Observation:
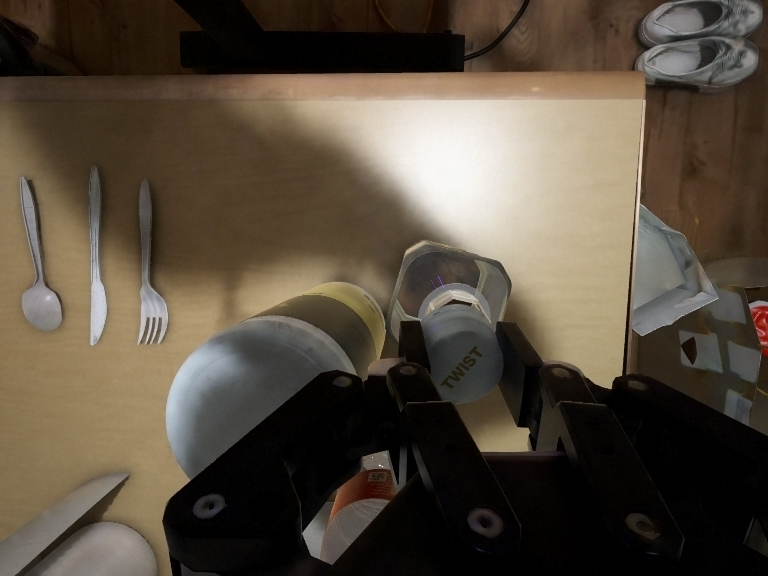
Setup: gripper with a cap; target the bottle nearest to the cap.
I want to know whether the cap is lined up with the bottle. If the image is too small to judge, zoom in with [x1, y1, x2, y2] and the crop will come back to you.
[400, 260, 530, 390]
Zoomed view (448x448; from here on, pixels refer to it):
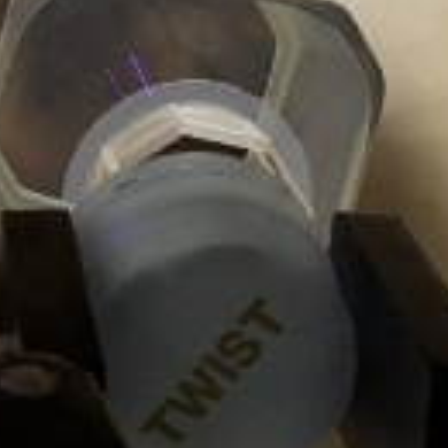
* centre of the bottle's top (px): (200, 232)
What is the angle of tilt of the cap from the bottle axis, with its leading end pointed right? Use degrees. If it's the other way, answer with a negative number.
-5
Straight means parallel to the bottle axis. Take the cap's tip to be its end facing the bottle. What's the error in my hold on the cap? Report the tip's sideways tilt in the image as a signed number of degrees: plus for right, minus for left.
-5°
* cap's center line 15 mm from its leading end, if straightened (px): (193, 311)
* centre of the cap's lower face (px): (181, 278)
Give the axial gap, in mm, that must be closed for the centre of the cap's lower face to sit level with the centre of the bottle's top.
Unclear when looking along the axis: roughly 0 to 17 mm. A look from the side would help.
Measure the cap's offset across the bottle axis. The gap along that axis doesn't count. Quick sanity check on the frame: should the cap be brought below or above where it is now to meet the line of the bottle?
Above
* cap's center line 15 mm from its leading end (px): (205, 342)
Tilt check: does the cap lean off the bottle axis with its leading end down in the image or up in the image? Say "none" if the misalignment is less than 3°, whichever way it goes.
up
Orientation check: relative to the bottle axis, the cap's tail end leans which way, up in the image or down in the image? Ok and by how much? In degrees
13° down
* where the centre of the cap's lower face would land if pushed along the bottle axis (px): (177, 267)
